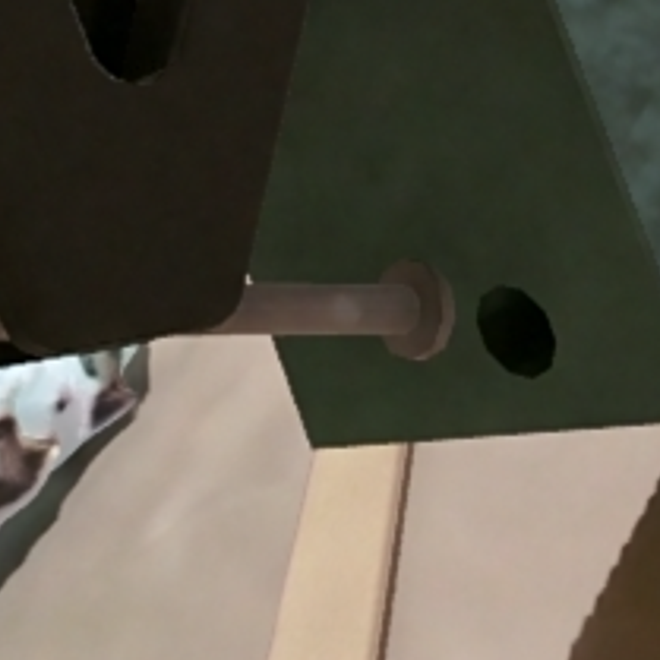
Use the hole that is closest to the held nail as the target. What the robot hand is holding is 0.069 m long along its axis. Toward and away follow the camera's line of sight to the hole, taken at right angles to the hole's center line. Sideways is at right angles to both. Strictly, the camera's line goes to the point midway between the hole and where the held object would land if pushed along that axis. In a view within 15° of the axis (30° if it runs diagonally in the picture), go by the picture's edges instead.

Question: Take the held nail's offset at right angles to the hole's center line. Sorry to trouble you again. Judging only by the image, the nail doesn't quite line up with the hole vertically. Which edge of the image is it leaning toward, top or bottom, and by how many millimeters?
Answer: Top, 4.7 mm
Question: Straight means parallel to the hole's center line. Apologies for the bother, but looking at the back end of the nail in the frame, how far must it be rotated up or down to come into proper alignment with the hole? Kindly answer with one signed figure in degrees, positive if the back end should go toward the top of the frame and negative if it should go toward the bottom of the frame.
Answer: -18°
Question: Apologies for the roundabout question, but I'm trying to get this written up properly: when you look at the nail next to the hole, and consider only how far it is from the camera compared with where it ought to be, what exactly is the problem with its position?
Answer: It's too close to the camera
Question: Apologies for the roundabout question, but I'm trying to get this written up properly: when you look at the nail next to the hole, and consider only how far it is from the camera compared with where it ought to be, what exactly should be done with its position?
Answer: Move it farther from the camera
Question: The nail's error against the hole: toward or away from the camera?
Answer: Toward
